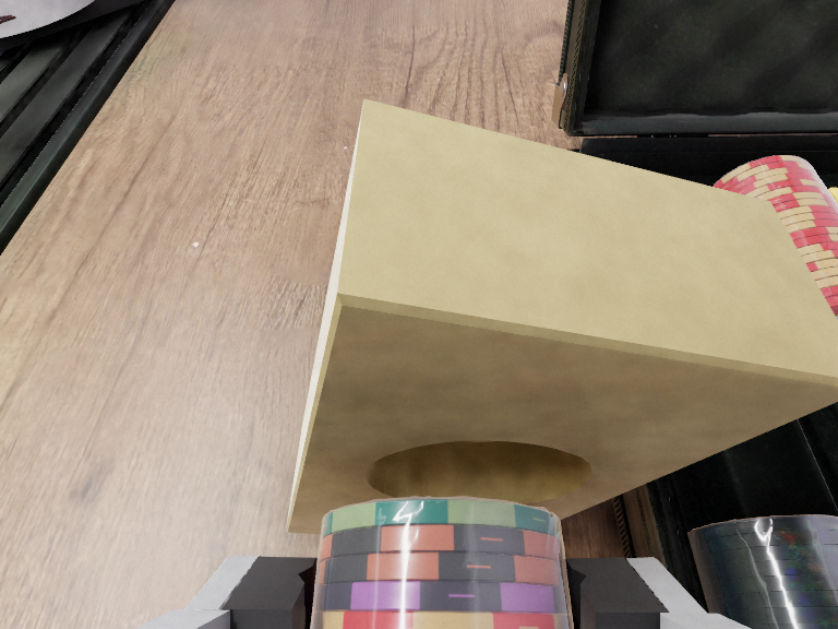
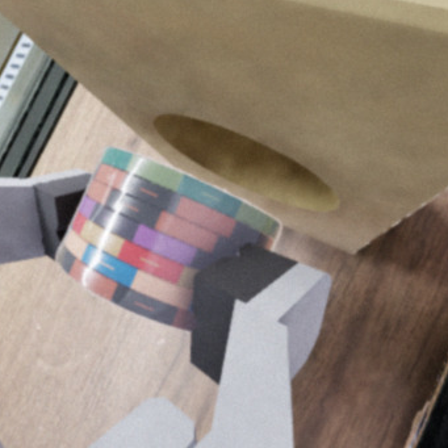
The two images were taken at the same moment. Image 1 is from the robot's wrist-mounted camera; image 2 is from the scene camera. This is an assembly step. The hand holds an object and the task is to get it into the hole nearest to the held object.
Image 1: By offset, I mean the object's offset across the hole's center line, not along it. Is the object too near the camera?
Yes
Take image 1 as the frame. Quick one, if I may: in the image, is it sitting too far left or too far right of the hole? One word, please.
left
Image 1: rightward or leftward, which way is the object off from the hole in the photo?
leftward
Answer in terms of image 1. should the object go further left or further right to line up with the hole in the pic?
further right
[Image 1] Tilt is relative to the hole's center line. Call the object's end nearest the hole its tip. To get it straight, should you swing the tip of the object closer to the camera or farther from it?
farther
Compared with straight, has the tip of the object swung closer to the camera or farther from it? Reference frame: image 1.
closer
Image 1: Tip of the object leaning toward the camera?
Yes
